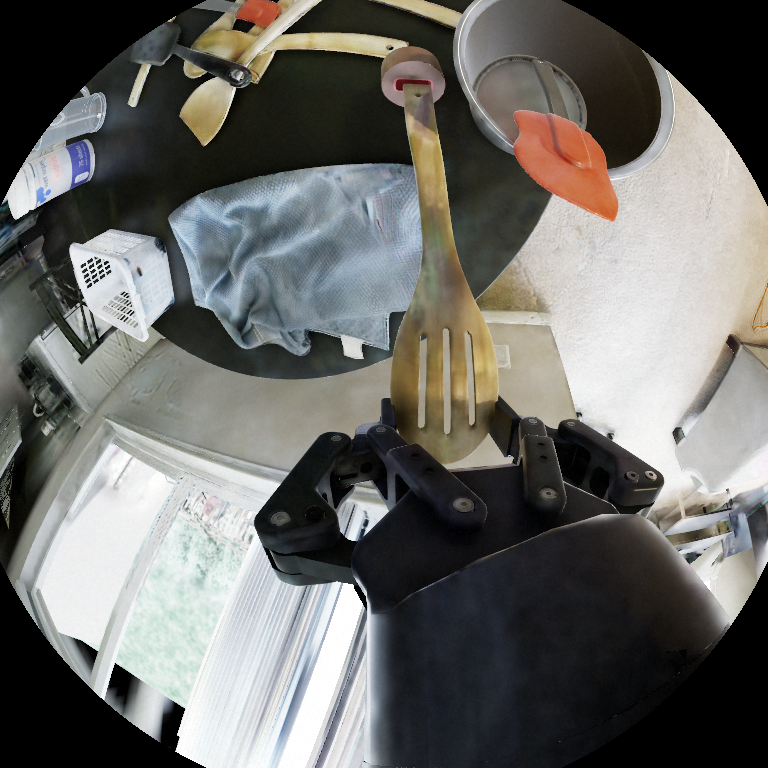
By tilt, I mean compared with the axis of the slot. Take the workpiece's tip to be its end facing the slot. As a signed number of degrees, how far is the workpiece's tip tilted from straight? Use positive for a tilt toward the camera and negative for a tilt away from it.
+4°

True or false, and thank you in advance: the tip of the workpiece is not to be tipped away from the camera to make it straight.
False

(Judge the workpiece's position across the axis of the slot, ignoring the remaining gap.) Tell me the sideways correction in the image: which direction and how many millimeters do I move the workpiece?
Left, 3 mm
